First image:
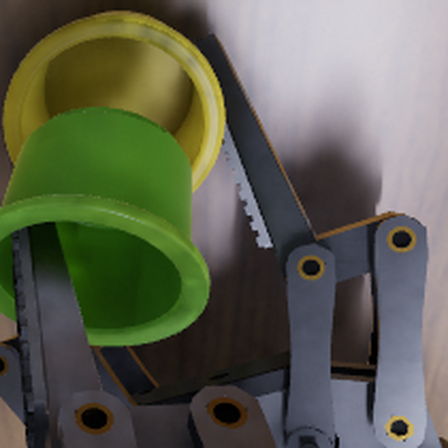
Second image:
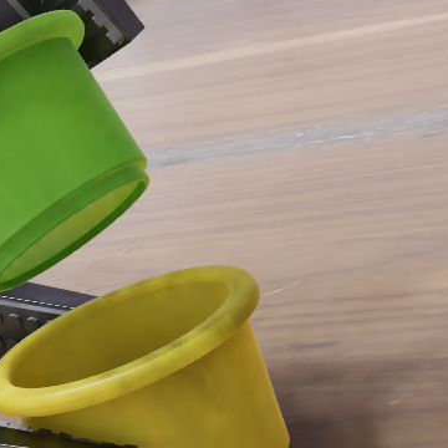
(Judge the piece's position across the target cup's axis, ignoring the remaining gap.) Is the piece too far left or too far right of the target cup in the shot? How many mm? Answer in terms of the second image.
Left, 1.1 mm

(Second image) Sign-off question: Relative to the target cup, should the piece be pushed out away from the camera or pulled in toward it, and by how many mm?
In toward the camera, 1.5 mm

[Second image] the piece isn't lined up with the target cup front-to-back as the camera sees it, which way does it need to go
forward, toward the camera

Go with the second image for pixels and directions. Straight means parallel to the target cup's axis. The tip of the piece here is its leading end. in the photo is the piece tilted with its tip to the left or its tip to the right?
right

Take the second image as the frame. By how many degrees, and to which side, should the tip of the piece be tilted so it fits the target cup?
12° to the left

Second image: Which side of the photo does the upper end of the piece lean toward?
The left.

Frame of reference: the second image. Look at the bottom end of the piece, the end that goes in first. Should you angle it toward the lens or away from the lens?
away

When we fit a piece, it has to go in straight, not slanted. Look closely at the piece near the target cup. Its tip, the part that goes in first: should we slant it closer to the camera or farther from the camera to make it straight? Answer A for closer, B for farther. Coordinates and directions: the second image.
B

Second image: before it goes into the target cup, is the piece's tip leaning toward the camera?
yes
